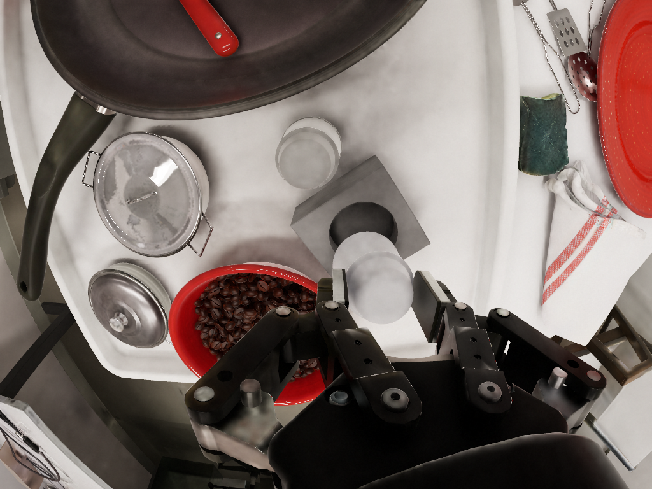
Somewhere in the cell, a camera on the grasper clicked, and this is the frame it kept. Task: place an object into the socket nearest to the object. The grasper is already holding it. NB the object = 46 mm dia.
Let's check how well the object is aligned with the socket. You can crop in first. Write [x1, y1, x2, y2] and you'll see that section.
[250, 160, 510, 420]
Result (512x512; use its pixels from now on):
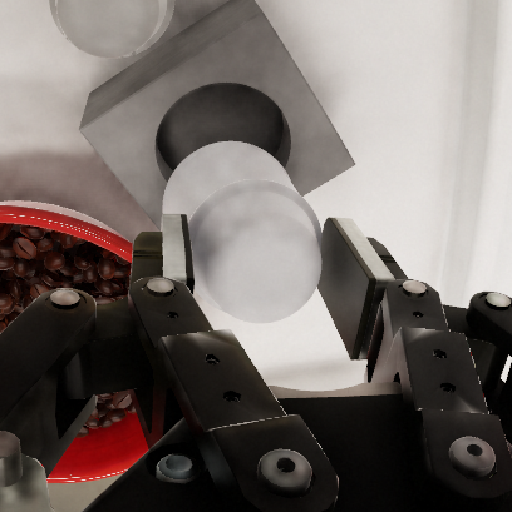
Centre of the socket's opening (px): (223, 147)
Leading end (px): (229, 206)
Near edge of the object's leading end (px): (213, 143)
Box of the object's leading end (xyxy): [162, 141, 293, 269]
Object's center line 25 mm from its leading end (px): (240, 225)
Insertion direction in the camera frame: [0.01, -0.43, 0.90]
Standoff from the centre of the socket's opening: 14 mm
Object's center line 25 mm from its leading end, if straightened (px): (236, 246)

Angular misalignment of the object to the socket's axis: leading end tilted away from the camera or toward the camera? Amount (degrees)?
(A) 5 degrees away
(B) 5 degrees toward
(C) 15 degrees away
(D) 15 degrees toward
C

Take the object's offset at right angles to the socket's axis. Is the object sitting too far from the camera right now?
Yes

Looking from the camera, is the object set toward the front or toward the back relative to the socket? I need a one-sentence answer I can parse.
It is set toward the back.
